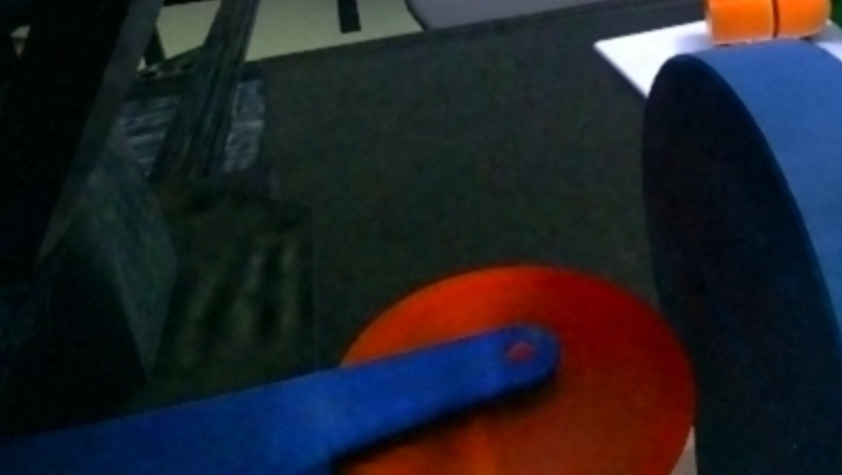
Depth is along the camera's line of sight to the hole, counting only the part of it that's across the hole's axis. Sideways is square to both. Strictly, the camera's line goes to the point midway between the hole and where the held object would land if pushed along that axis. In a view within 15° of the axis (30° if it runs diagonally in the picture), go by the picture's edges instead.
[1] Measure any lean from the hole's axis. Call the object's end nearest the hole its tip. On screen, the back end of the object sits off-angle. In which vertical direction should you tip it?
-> Down
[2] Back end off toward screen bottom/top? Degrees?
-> Toward screen top, 5.0°
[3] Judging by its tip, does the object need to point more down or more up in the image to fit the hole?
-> up
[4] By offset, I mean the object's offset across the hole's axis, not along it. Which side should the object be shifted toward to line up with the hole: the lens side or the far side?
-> the lens side
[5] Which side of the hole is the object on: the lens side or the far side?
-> the far side
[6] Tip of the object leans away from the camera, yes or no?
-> Yes
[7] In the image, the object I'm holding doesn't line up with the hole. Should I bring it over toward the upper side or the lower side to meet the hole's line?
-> upper
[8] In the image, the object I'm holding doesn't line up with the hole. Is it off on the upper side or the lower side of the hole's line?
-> lower
